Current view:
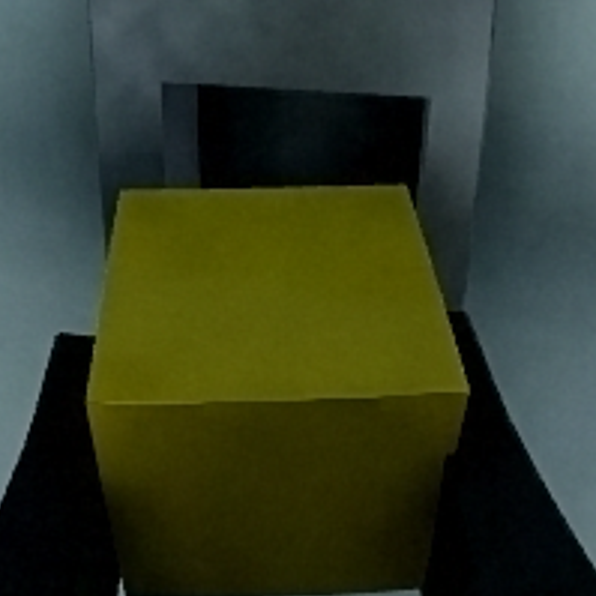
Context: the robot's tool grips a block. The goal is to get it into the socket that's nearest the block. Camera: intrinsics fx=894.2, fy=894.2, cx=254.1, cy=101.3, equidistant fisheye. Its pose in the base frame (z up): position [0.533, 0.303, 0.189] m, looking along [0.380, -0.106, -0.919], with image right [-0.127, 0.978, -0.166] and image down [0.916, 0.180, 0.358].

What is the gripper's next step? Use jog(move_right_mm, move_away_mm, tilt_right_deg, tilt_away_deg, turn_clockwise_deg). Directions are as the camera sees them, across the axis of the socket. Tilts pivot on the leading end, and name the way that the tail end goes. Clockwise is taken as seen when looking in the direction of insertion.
jog(0.4, -8.4, -12, -4, 0)
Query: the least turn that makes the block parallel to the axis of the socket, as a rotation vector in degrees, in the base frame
[12, -5, 0]
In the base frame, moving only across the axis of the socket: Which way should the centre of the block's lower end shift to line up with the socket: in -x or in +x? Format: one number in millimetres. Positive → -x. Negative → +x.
8.3
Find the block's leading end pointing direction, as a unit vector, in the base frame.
[-0.09, -0.21, -0.97]
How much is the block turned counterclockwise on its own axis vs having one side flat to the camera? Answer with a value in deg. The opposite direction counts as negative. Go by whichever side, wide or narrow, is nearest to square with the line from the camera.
-3
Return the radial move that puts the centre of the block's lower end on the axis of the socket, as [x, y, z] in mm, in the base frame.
[-8.3, 1.2, 0.0]
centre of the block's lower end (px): [263, 298]
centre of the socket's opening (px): [291, 211]
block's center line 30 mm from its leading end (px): [273, 451]
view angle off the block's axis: 40°
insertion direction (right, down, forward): [0.17, -0.36, 0.92]
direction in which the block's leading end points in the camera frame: [-0.03, -0.47, 0.88]
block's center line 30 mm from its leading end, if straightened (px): [225, 430]
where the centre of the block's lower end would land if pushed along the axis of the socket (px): [276, 254]
